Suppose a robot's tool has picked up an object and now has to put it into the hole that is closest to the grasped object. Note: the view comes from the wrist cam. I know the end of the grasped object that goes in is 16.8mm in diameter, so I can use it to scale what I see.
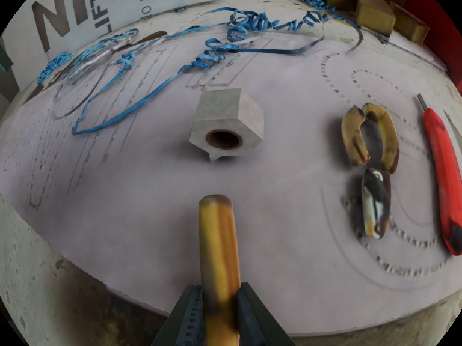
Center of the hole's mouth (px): x=223, y=140
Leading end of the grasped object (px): x=215, y=196
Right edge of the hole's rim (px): x=239, y=142
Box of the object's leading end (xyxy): [202, 193, 229, 199]
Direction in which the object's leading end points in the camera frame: [-0.03, -0.94, 0.35]
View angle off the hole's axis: 58°
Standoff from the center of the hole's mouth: 33.5 mm
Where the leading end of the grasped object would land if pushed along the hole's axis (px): x=224, y=137
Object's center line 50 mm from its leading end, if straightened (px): x=203, y=299

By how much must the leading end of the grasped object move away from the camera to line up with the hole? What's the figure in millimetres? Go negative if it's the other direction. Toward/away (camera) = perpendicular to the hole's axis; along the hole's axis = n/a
2.5

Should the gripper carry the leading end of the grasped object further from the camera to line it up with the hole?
Yes

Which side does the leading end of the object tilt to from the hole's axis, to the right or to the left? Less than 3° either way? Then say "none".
Left

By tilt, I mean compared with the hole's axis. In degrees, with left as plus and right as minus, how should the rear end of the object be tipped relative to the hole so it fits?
+8°
